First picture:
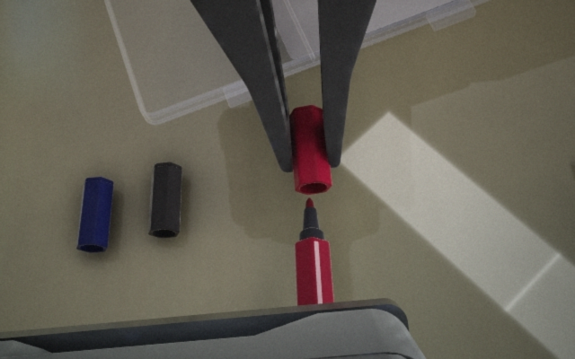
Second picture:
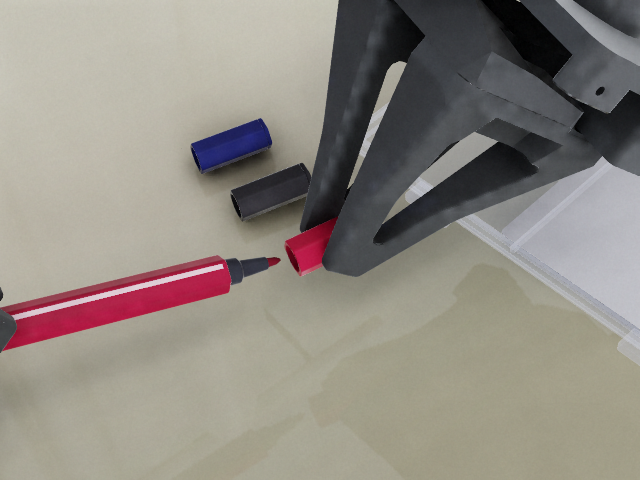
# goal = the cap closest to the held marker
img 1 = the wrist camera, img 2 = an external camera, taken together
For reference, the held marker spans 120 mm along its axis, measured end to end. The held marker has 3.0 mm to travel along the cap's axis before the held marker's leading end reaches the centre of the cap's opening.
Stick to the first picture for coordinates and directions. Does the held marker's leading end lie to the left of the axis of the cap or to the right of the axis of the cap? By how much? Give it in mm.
left, 1.5 mm
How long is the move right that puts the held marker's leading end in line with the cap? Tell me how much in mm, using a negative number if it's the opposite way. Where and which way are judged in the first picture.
1.5
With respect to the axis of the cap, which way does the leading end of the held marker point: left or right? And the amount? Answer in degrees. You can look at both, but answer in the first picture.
right, 1°
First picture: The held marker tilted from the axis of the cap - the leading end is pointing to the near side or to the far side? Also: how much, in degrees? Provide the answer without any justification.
far side, 16°
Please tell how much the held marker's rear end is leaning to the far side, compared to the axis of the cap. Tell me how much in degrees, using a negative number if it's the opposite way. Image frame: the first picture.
-16
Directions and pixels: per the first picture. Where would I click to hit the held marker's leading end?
[309, 197]
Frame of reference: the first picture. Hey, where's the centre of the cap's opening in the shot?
[313, 188]
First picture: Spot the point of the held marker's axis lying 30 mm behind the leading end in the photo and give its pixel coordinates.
[314, 285]
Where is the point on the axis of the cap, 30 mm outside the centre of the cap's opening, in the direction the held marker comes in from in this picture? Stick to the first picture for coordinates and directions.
[322, 284]
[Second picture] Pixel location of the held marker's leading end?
[280, 259]
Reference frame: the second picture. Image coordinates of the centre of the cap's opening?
[292, 258]
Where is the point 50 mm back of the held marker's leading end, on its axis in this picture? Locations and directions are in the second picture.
[112, 301]
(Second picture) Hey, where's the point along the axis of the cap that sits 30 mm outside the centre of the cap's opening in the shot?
[196, 303]
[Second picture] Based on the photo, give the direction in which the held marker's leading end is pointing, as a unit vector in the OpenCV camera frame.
[0.88, -0.22, 0.41]
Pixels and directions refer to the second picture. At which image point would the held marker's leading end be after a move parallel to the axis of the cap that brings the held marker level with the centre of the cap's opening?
[290, 255]
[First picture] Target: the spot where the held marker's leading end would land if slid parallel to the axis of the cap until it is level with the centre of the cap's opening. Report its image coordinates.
[308, 188]
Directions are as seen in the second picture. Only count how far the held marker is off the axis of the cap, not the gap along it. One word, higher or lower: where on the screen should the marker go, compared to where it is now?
lower
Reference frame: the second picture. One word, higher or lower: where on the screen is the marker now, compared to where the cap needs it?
higher
